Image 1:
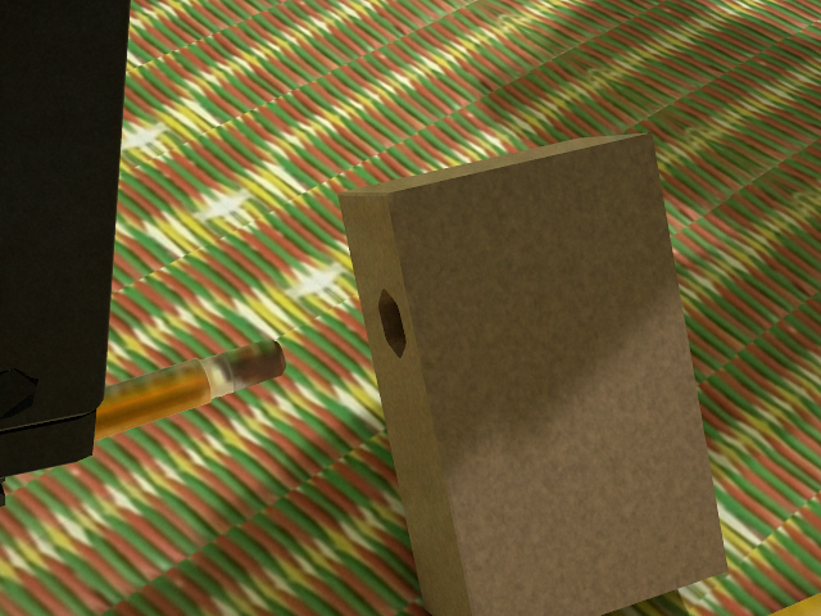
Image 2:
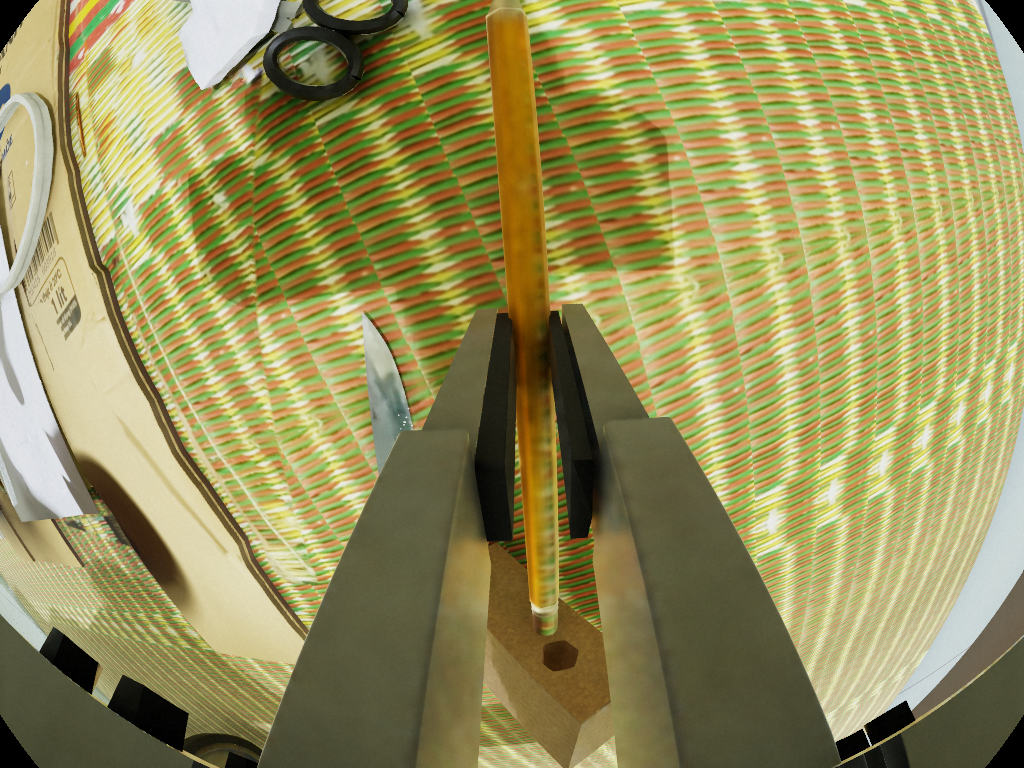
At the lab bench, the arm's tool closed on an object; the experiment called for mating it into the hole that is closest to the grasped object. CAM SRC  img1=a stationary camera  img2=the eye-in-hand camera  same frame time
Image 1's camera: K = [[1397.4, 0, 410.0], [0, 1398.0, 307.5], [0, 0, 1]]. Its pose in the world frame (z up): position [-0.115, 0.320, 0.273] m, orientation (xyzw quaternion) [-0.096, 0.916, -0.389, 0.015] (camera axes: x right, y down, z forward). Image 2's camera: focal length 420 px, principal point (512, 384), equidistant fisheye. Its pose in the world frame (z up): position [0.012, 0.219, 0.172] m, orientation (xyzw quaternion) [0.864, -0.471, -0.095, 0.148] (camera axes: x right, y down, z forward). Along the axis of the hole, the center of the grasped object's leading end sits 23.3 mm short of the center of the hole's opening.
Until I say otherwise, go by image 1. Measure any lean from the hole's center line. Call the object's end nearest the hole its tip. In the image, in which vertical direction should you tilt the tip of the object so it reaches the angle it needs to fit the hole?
Down
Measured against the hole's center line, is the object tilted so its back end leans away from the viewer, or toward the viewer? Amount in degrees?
toward, 1°
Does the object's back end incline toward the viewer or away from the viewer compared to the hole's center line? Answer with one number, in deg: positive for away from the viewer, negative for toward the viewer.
-1
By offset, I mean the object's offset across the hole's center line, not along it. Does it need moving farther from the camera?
Yes.
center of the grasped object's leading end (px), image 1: (280, 355)
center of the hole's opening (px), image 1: (391, 323)
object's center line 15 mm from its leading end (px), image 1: (198, 381)
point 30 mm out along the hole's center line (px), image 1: (235, 364)
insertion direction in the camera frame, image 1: [0.92, -0.24, 0.31]
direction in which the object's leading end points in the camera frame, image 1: [0.90, -0.29, 0.33]
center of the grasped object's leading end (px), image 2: (545, 628)
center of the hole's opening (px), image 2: (559, 655)
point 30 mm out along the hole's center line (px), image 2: (565, 600)
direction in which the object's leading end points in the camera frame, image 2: [0.07, 0.94, 0.32]
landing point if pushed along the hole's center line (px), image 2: (543, 668)
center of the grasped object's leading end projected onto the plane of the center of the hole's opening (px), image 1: (404, 322)
